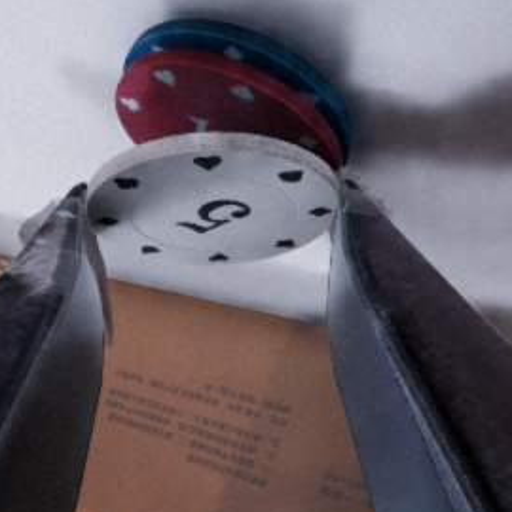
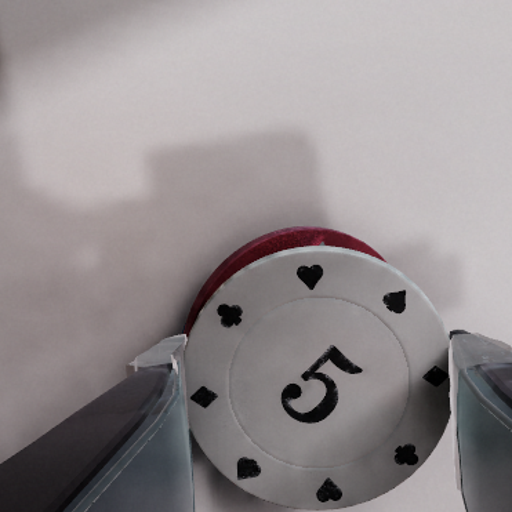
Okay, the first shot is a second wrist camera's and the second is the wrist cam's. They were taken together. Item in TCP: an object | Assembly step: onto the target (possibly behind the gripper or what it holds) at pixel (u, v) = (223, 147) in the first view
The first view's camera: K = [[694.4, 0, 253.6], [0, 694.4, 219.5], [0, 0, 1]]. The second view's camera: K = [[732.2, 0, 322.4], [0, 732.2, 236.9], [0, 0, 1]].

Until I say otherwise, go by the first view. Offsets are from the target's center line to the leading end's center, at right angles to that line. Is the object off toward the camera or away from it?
toward
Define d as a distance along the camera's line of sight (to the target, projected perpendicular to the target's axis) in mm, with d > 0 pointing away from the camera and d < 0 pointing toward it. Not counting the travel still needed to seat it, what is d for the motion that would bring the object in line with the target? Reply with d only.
1.2
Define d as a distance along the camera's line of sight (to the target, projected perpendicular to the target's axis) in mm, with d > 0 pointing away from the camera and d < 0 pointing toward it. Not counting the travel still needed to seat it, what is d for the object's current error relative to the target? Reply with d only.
-1.2
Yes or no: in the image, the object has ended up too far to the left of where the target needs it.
No
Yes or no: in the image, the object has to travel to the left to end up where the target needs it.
Yes
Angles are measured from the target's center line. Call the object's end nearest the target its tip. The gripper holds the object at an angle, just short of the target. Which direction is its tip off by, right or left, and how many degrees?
Left, 23 degrees
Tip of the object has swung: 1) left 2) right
1
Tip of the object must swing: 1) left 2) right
2
